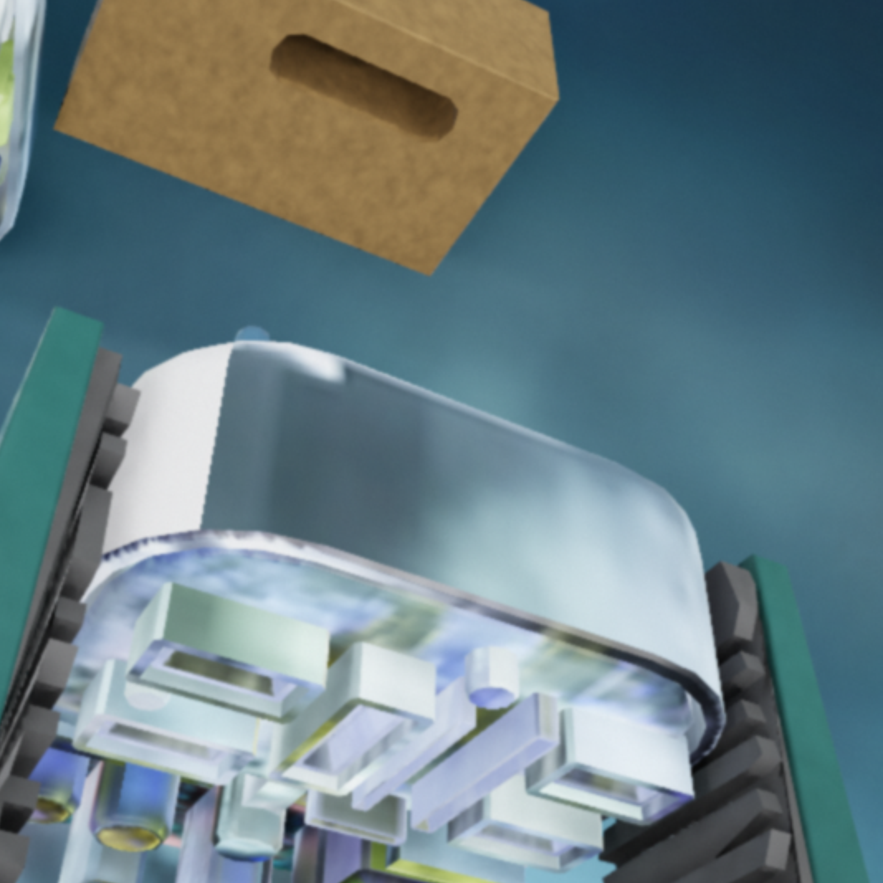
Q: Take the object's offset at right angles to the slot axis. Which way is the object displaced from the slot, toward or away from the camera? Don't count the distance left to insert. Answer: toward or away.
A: away
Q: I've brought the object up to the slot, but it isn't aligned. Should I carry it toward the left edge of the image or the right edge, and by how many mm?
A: The right edge, 3.5 mm
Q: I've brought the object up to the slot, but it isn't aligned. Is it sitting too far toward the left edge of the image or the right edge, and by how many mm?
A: The left edge, 3.5 mm
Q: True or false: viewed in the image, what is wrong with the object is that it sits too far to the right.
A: False
